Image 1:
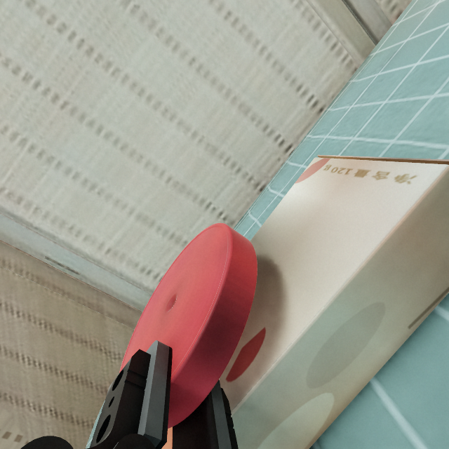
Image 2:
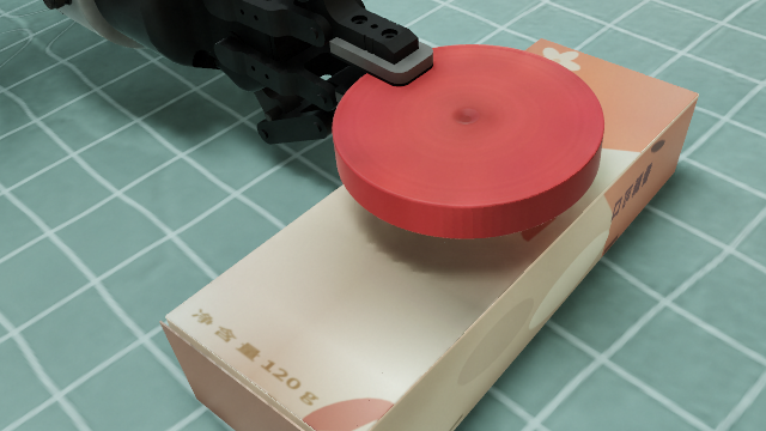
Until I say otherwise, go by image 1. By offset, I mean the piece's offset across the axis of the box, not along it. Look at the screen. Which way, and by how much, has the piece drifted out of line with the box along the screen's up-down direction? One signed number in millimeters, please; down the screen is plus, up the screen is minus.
+5 mm
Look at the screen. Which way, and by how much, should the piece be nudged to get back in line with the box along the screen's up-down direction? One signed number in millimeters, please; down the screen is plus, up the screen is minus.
-5 mm
